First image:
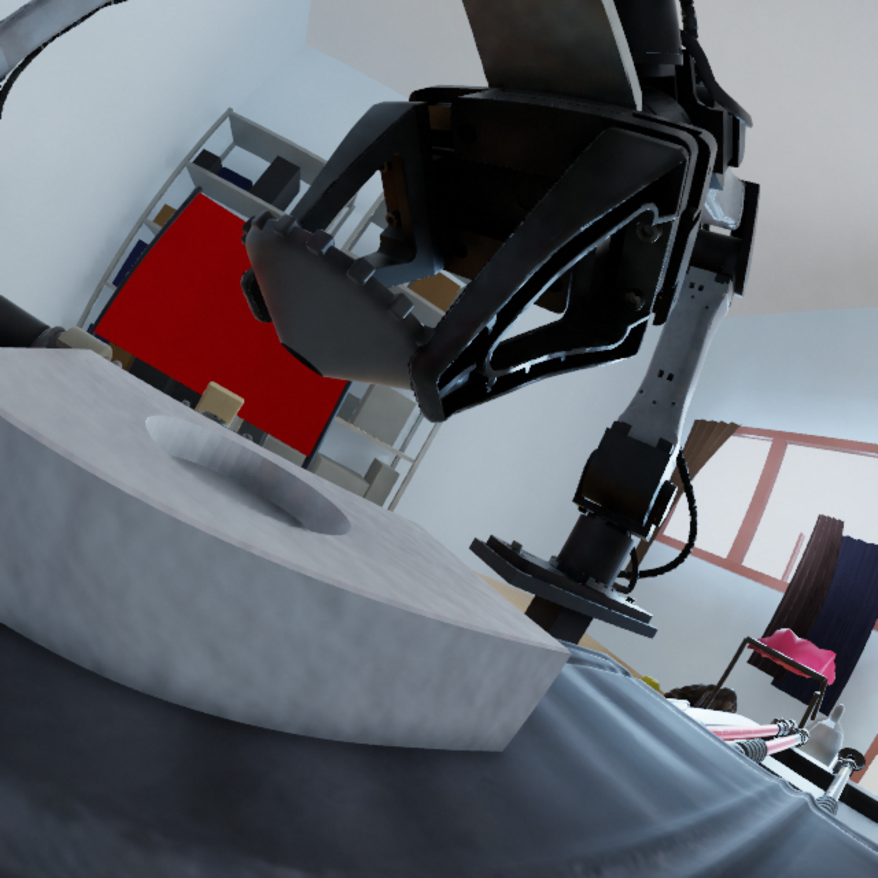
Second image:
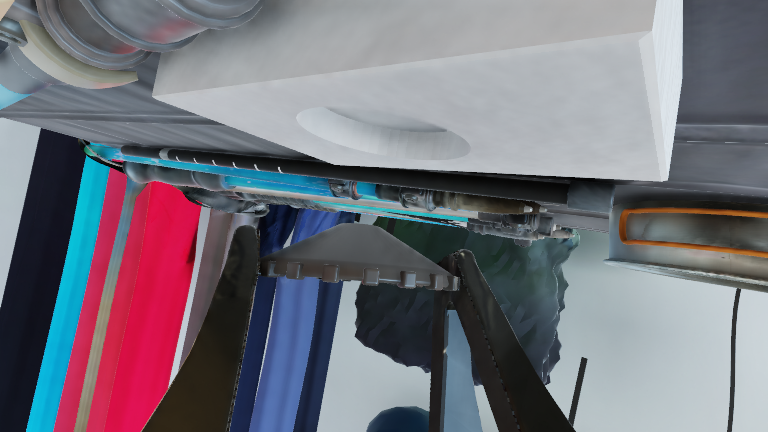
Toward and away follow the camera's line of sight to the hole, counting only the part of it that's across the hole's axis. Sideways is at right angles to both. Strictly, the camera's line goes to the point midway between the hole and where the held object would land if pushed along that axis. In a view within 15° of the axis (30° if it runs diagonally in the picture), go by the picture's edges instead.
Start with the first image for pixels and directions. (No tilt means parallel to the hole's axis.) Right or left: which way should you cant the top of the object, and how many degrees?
Left, 8 degrees
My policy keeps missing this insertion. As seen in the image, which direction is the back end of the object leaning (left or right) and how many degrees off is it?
Right, 8 degrees
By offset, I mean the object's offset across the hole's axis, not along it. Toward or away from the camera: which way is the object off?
Away from the camera
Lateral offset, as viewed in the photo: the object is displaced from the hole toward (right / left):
Left
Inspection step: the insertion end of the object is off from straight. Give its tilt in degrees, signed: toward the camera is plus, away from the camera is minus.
3°
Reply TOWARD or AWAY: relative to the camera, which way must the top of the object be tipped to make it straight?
TOWARD
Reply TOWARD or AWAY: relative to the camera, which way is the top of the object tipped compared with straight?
AWAY
